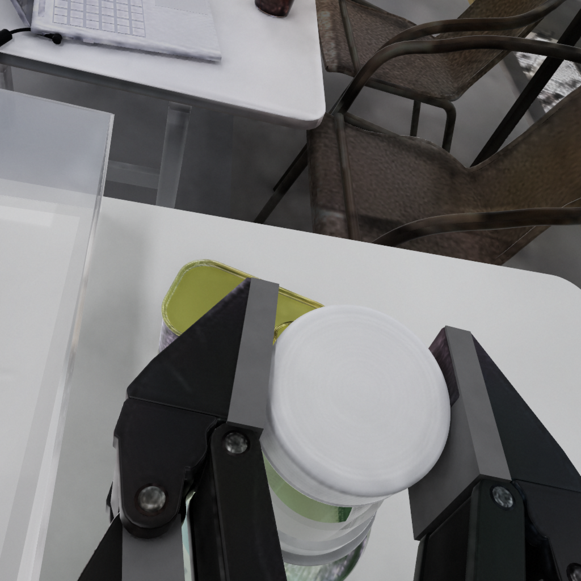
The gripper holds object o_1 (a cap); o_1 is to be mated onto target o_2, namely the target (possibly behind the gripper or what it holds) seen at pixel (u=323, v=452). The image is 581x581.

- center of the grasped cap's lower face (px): x=341, y=408
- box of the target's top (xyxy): [251, 385, 392, 531]
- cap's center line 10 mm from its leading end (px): x=358, y=393
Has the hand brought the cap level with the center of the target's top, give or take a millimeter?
no
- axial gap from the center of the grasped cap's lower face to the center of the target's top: 19 mm
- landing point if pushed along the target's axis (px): x=313, y=441
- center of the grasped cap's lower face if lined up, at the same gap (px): x=353, y=420
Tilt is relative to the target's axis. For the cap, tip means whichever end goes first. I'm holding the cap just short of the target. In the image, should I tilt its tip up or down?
Down
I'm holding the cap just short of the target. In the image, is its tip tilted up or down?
Up
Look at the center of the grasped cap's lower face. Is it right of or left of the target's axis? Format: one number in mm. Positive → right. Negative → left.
-2
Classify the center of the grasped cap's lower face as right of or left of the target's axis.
left
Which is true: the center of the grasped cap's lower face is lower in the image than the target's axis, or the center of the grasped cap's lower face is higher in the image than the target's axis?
higher
